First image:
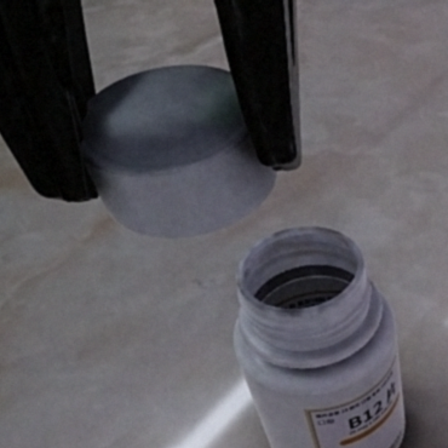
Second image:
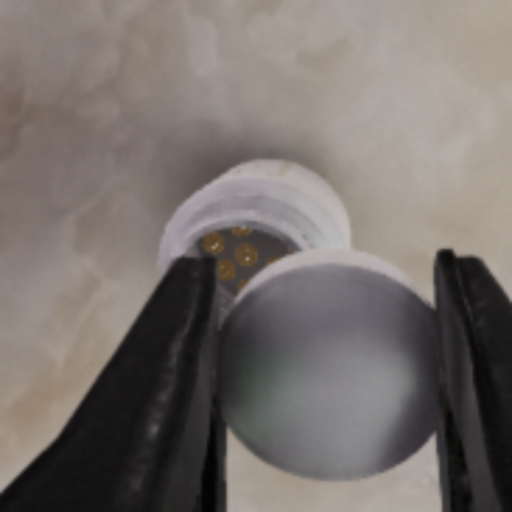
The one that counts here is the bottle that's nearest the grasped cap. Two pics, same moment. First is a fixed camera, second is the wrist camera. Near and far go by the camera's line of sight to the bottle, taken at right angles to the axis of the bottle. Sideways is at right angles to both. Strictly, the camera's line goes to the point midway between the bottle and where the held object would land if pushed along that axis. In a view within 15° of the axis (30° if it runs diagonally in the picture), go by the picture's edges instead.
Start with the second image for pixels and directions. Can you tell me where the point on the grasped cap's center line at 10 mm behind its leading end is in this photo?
[332, 371]
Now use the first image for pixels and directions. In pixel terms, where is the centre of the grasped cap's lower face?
[192, 179]
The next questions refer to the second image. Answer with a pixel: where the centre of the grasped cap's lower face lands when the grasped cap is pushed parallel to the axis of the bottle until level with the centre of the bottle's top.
[334, 311]
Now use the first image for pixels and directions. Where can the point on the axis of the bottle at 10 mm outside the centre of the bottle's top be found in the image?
[290, 226]
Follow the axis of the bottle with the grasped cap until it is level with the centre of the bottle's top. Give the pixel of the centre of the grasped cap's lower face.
[224, 269]
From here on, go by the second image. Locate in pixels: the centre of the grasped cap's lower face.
[332, 351]
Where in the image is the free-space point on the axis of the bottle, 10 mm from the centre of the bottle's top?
[232, 310]
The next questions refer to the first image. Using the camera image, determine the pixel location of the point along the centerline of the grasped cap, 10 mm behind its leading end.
[173, 129]
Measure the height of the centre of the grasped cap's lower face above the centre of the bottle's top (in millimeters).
20.7 mm
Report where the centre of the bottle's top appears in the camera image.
[300, 266]
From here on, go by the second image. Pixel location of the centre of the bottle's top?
[241, 294]
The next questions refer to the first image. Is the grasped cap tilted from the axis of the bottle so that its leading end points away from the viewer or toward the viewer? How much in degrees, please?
Away, 3 degrees
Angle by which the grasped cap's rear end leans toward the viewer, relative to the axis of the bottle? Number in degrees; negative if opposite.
3
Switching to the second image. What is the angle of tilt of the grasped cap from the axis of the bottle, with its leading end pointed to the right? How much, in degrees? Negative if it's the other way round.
0
